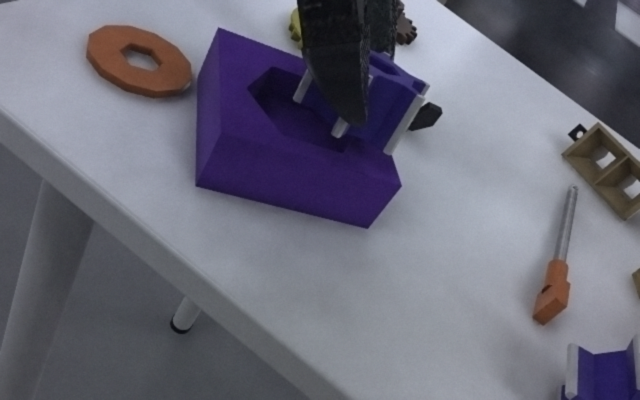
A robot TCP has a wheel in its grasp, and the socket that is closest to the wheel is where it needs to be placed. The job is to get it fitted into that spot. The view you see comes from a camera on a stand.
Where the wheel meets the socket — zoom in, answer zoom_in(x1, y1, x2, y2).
zoom_in(170, 0, 460, 290)
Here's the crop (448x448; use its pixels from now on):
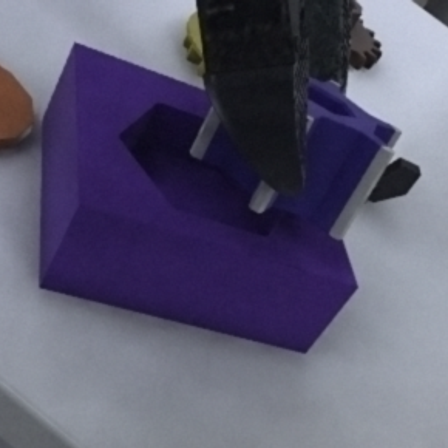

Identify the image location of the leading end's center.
[274, 184]

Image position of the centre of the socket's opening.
[210, 166]

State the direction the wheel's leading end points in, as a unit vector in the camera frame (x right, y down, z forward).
[-0.44, 0.78, 0.45]

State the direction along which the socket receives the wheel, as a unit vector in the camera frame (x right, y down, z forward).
[-0.45, 0.66, 0.60]

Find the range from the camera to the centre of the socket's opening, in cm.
34.9 cm

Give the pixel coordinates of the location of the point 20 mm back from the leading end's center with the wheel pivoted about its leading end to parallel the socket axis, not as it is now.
[301, 143]

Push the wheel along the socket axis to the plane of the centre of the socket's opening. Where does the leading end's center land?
[262, 202]

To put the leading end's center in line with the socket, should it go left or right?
Left

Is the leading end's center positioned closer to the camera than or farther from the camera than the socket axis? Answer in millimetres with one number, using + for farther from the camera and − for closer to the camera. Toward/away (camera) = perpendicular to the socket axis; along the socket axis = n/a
-2

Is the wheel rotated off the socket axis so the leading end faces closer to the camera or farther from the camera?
Closer

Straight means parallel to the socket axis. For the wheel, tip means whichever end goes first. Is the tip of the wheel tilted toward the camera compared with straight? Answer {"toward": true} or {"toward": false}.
{"toward": true}

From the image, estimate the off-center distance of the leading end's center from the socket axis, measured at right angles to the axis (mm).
24
